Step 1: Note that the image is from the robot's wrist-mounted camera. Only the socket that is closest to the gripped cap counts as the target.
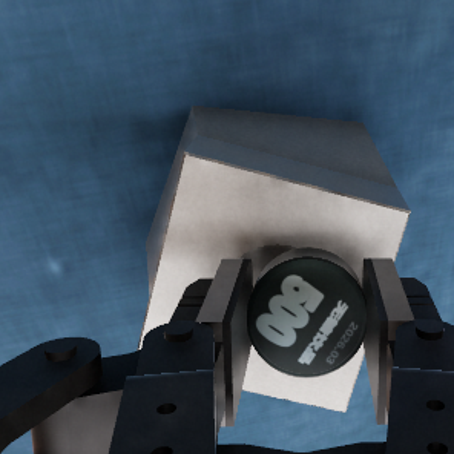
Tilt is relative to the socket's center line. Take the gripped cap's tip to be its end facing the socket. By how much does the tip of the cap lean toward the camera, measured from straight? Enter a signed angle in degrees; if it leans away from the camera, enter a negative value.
-11°
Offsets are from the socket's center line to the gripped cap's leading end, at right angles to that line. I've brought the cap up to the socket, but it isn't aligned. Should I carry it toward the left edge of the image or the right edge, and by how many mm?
The left edge, 7.8 mm
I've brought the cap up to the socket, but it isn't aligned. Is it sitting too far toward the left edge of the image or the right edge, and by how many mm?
The right edge, 7.8 mm
